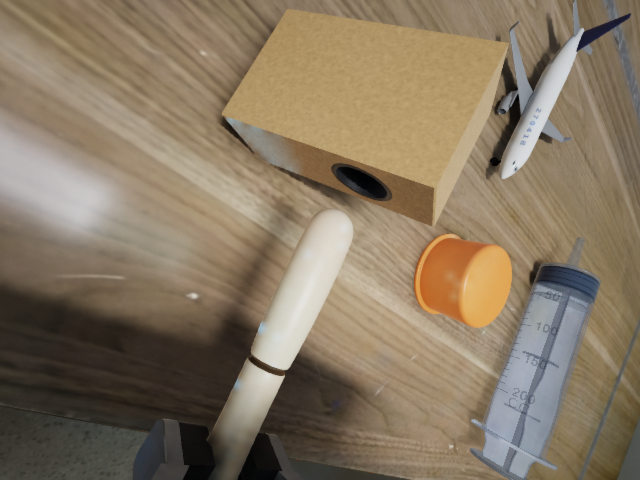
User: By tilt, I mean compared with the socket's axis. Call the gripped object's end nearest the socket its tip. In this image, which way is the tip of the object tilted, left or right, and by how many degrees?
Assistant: Left, 3 degrees

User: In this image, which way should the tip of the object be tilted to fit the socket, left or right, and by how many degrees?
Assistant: Right, 3 degrees

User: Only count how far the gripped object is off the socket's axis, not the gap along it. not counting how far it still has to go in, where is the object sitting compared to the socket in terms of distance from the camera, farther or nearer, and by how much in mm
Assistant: nearer, 5 mm

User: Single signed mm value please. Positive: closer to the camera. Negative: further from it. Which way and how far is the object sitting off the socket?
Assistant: 5

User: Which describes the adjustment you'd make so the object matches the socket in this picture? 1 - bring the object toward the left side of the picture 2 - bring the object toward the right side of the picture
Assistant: 2
